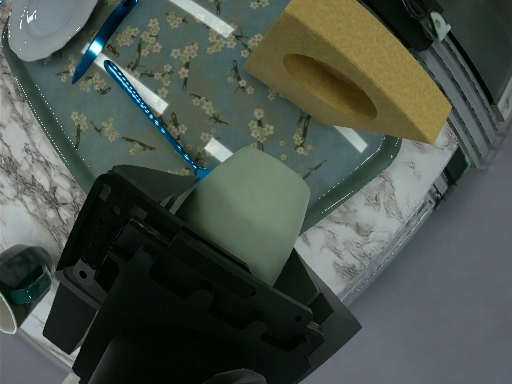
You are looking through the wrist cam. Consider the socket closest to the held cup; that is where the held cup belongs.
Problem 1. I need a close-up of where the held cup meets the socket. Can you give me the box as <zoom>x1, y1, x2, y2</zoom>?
<zoom>140, 0, 410, 270</zoom>
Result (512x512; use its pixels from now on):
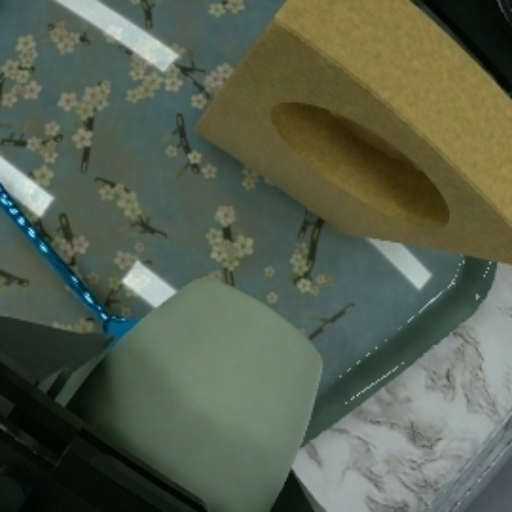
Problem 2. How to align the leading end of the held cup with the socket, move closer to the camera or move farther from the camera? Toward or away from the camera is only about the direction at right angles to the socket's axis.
Closer
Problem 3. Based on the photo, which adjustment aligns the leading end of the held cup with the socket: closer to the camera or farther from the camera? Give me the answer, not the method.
Closer
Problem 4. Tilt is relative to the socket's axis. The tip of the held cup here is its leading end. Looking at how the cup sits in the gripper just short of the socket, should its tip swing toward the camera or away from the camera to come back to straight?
Its tip should swing 18° toward the camera.
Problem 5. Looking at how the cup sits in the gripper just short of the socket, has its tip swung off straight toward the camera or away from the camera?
Its tip has swung 18° away from the camera.
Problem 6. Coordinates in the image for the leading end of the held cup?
(257, 324)
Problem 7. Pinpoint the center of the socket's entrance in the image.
(358, 168)
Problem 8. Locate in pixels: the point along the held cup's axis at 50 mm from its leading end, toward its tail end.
(168, 457)
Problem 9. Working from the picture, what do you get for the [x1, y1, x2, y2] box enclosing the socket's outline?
[270, 102, 449, 228]
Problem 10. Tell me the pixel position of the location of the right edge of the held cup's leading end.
(321, 368)
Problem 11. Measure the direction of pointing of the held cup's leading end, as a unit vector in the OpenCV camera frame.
[0.55, -0.82, 0.14]
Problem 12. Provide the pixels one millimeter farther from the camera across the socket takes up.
1.0
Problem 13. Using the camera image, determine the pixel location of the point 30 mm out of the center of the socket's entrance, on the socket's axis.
(305, 248)
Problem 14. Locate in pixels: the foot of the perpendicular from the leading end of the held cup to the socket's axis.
(255, 326)
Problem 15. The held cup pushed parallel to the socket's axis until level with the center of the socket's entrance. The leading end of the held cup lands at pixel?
(353, 176)
